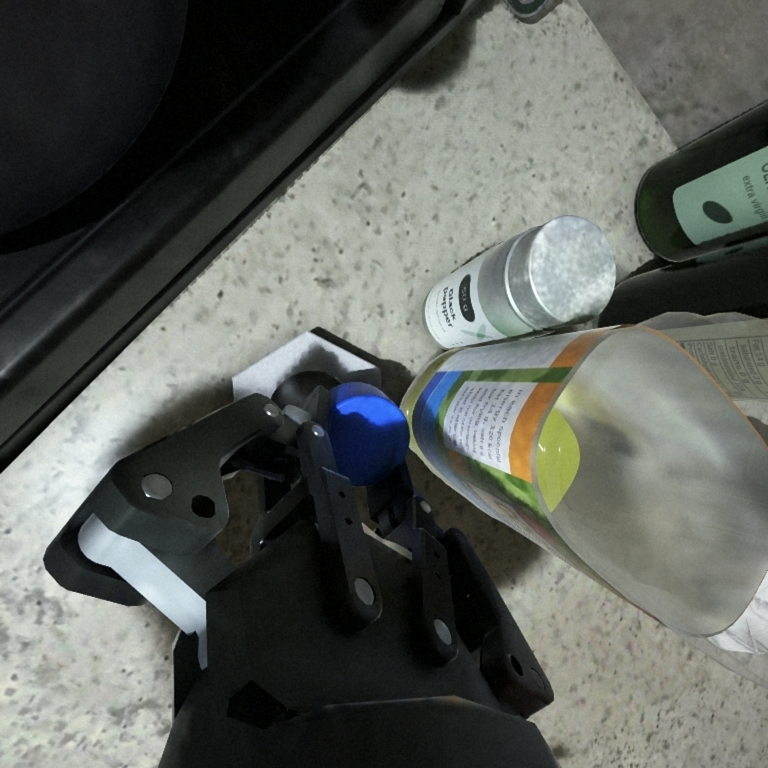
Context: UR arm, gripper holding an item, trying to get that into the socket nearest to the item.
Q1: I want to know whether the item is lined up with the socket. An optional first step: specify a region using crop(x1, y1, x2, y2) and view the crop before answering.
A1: crop(240, 290, 480, 530)
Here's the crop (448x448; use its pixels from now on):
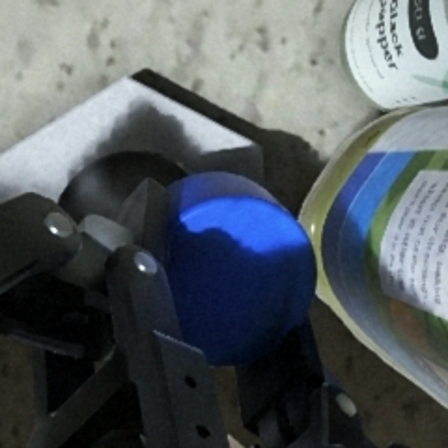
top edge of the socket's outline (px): (136, 149)

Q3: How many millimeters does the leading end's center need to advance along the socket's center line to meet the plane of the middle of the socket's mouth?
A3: Unclear when looking along the axis: about 0 to 21 mm. A look from the side would settle it.
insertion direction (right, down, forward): [-0.28, -0.02, 0.96]

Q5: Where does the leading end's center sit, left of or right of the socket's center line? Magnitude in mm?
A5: 17 mm right

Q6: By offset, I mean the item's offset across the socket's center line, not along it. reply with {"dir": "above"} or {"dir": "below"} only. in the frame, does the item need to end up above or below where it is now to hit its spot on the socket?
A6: {"dir": "above"}

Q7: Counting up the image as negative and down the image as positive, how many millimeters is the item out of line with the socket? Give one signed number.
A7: +3 mm
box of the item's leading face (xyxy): [130, 170, 286, 322]
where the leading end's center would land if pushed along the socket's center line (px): (198, 240)
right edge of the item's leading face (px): (287, 245)

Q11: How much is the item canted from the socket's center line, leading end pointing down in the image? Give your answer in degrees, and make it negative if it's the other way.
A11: -12
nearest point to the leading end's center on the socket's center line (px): (143, 240)
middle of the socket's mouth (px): (136, 232)
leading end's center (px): (210, 248)
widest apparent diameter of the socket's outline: 169 px
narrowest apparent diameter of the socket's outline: 163 px
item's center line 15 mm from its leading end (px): (222, 268)
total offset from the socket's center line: 18 mm
